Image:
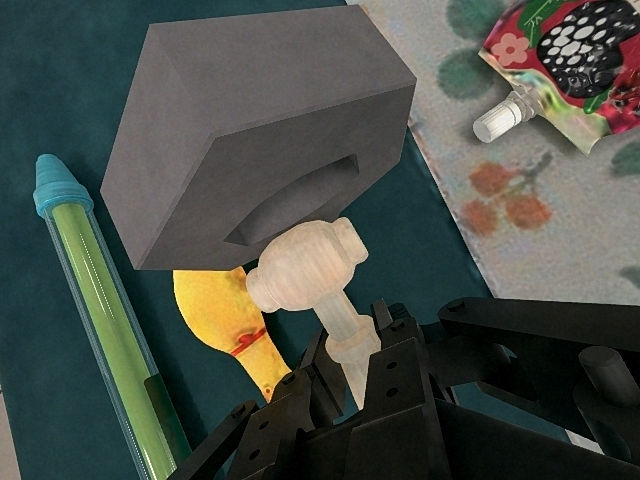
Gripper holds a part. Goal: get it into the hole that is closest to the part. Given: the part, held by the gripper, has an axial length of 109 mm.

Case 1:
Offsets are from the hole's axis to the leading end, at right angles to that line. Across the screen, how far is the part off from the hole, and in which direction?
7.9 mm to the left
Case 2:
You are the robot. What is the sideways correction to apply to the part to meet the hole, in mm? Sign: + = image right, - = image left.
+7.9 mm
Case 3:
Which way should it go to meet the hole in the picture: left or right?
Right
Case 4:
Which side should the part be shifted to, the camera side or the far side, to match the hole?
The camera side, 12.8 mm.
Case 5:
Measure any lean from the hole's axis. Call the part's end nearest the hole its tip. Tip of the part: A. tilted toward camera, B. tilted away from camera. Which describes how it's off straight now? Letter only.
A
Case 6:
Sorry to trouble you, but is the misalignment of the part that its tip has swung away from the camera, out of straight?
No
